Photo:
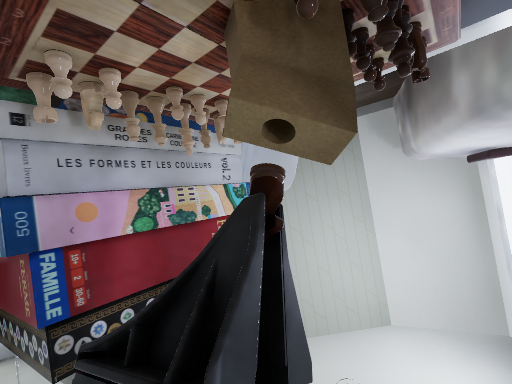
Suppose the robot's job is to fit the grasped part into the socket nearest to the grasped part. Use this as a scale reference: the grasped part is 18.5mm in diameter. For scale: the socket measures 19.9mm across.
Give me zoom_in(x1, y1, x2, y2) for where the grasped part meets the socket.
zoom_in(210, 80, 370, 240)
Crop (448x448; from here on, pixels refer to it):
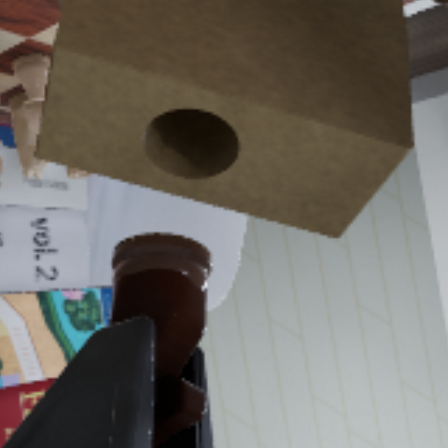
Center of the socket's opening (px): (190, 145)
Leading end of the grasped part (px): (162, 257)
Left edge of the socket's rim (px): (142, 138)
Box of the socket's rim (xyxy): [142, 108, 239, 178]
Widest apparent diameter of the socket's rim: 98 px
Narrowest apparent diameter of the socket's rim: 69 px
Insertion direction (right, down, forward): [0.15, -0.85, 0.51]
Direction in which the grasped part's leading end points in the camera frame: [0.07, -0.92, 0.40]
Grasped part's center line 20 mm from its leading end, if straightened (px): (147, 351)
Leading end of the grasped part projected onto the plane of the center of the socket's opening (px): (179, 144)
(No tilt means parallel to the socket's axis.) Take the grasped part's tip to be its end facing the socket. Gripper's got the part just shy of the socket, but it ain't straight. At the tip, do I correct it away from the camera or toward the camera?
Away
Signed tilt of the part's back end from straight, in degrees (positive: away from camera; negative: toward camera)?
+7°
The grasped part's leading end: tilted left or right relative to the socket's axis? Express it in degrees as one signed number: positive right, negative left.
-5
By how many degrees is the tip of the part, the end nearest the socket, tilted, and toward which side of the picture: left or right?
5° to the left
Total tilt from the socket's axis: 9 degrees
